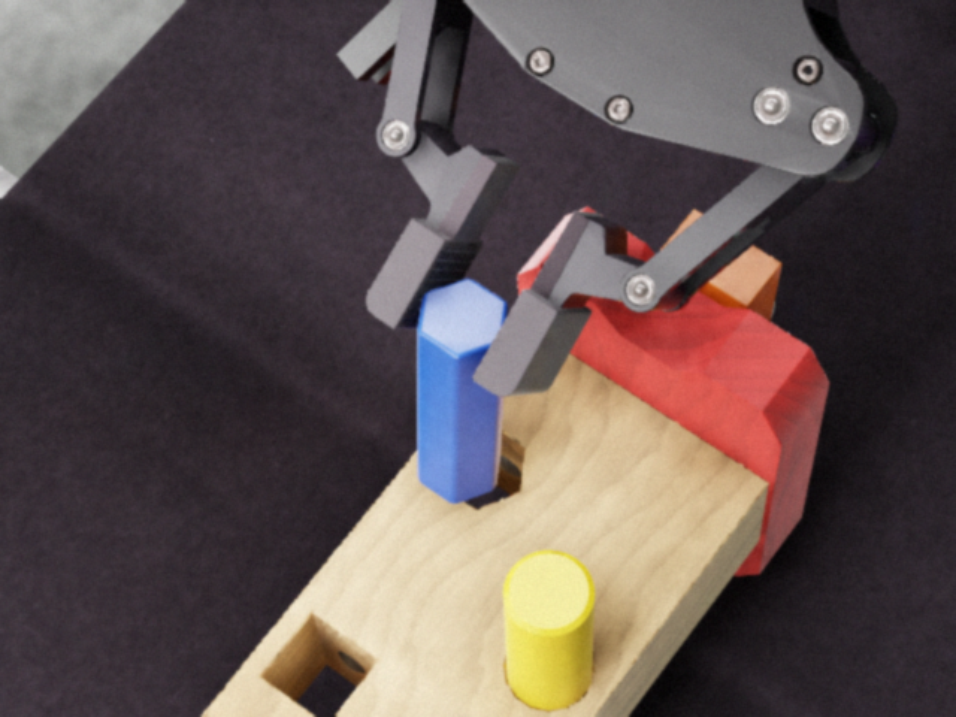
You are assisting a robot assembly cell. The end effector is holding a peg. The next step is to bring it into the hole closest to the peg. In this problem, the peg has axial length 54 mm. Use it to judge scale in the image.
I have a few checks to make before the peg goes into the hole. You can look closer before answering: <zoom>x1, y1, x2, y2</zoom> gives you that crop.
<zoom>320, 300, 590, 570</zoom>
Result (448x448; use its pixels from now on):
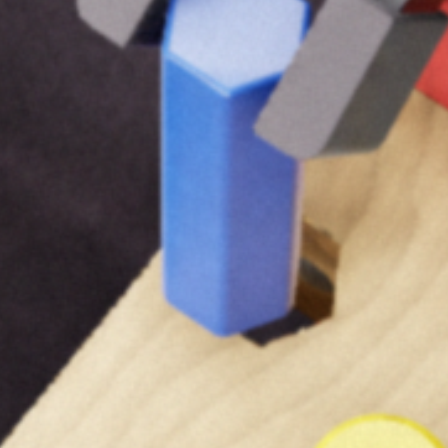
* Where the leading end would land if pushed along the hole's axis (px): (231, 284)
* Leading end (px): (231, 276)
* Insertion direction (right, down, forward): [0.03, 0.43, 0.90]
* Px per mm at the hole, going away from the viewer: 8.0
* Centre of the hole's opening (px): (268, 272)
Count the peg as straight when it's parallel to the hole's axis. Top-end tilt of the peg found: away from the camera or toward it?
The top end is tilted 5° away from the camera.
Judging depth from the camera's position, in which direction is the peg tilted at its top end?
Away from the camera's position
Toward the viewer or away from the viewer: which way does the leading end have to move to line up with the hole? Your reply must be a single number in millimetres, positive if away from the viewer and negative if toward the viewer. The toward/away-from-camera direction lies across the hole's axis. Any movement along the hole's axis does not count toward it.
1.1
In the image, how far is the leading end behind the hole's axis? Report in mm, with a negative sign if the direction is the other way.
-1.1
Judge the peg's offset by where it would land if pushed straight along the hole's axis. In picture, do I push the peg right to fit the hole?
Yes
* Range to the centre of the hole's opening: 50.7 cm
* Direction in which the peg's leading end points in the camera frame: [-0.02, 0.52, 0.86]
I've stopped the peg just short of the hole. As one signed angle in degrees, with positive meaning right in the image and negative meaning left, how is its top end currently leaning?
3°
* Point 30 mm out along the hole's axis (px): (259, 164)
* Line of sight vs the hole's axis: 23°
